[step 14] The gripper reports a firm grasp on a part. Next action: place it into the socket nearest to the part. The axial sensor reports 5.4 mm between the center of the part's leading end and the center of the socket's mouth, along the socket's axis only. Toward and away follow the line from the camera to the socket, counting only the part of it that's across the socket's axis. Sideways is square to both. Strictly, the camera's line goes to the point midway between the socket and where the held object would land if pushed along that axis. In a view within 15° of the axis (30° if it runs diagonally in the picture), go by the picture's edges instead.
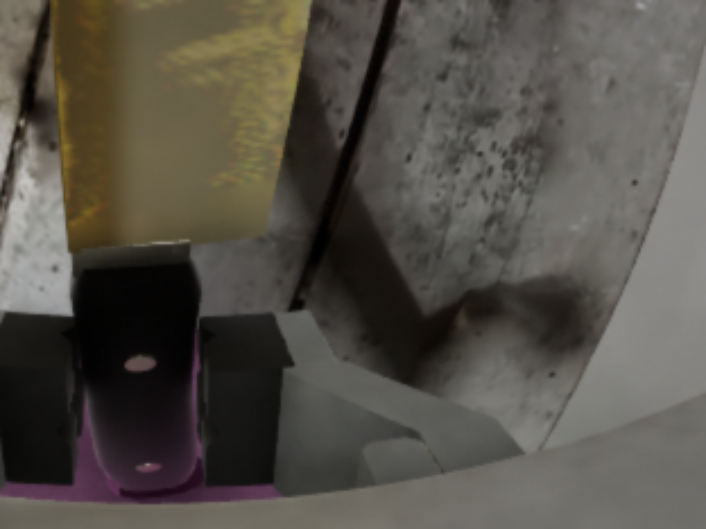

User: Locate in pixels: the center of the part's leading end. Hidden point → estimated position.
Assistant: (148, 471)

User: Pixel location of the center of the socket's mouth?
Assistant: (155, 467)

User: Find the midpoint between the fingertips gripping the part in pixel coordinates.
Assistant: (140, 355)

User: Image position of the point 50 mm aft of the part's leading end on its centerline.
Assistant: (143, 361)

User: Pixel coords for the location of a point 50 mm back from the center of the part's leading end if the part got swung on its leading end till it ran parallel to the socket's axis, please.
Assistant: (95, 385)

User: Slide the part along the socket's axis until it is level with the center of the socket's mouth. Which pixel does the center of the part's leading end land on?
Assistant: (152, 477)

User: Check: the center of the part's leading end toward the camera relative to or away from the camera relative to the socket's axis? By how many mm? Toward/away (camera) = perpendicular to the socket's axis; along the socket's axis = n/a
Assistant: Toward, 1.6 mm

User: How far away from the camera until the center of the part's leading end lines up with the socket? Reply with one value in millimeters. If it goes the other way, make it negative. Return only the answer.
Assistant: +1.6

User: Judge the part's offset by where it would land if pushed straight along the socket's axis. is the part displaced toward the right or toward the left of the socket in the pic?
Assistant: toward the left

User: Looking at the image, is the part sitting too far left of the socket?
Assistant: Yes

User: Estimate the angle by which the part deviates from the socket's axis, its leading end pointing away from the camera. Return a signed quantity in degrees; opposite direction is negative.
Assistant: 0

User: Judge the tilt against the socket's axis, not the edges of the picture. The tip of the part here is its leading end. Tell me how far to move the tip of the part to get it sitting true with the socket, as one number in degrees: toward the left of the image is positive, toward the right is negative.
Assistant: -9°

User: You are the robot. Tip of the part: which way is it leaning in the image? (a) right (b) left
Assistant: b
